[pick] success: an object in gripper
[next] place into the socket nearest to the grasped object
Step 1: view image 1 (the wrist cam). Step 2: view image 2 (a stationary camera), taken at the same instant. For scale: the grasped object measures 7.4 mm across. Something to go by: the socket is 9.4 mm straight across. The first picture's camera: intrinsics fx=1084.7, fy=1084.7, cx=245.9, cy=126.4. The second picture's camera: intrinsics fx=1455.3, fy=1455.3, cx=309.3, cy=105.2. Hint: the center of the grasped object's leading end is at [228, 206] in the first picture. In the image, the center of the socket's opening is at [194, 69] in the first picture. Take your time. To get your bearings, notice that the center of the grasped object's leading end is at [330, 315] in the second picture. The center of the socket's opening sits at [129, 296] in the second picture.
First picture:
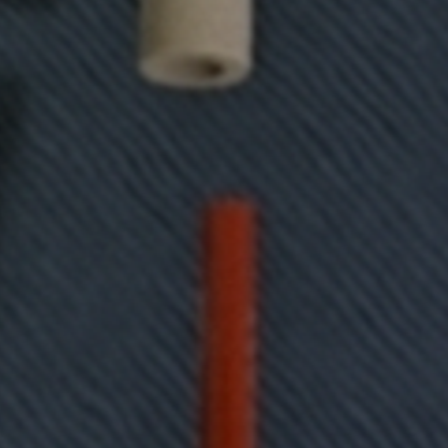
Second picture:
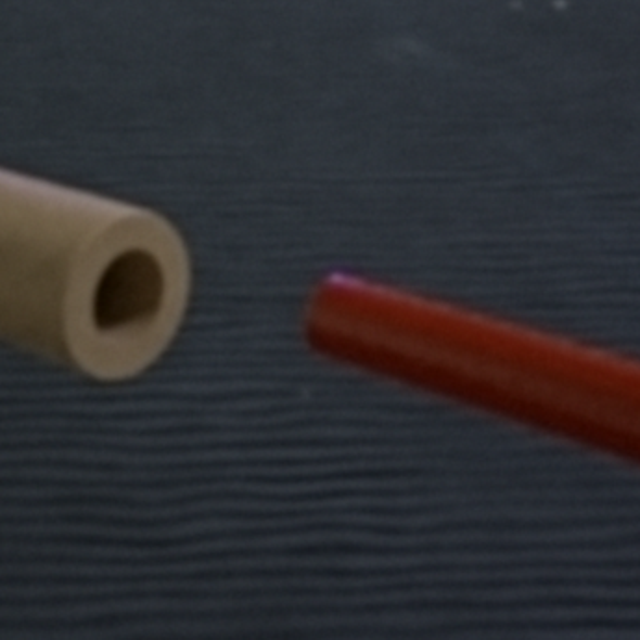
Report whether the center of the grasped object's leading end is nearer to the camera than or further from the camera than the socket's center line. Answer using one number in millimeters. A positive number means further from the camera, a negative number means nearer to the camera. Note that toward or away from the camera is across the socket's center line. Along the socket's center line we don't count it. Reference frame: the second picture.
4
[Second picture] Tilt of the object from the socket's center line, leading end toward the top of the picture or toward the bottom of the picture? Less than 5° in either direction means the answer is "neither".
neither
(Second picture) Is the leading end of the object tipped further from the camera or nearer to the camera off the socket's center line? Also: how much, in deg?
Nearer, 0.4°
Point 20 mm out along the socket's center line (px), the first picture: [192, 200]
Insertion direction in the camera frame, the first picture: [0.01, -0.96, 0.28]
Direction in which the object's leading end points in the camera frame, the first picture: [0.00, -0.96, 0.27]
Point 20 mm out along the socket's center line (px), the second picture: [286, 349]
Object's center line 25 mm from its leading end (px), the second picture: [579, 394]
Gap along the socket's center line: 21 mm
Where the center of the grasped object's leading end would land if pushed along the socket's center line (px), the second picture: [165, 264]
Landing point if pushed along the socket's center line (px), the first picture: [229, 68]
